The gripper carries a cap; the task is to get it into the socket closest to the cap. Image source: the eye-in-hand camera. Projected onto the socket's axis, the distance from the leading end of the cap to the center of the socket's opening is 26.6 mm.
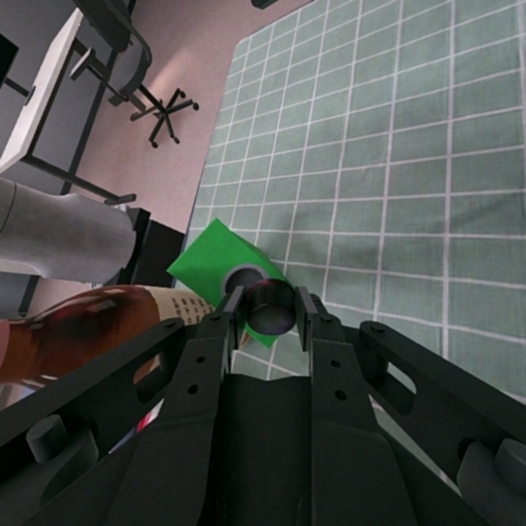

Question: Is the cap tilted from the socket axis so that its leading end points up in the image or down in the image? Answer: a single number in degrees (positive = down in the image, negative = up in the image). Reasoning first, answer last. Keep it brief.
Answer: Leading end at (270,296)
20 mm back along its center line: (271,321)
If it were straight, that would be at (280,305)
The difference has a component of 17.5 px down in the image
At about 1.67 px/mm, that's 17.5 / 1.67 = 10.5 mm
Its back end leans asin(10.5 / 20) = 32° that way, so its leading end points up in the image
=> -32

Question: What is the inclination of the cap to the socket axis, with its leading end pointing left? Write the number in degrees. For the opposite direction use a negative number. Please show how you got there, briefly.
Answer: Leading end at (270,296)
20 mm back along its center line: (271,321)
If it were straight, that would be at (280,305)
The difference has a component of 7.1 px left
At about 1.64 px/mm, that's 7.1 / 1.64 = 4.3 mm
Its back end leans asin(4.3 / 20) = 12° that way, so its leading end points right
=> -12

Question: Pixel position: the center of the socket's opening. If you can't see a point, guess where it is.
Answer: (247,289)

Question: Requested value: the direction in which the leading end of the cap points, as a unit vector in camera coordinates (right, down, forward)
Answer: [0.03, -0.59, 0.81]

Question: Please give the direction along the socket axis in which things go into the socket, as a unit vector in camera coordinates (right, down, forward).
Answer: [-0.22, -0.07, 0.97]

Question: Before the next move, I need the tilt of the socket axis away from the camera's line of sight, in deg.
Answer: 15°

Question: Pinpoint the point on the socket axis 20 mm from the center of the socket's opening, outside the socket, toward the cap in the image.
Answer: (251,295)

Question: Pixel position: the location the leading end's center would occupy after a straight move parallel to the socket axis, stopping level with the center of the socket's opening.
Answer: (262,288)
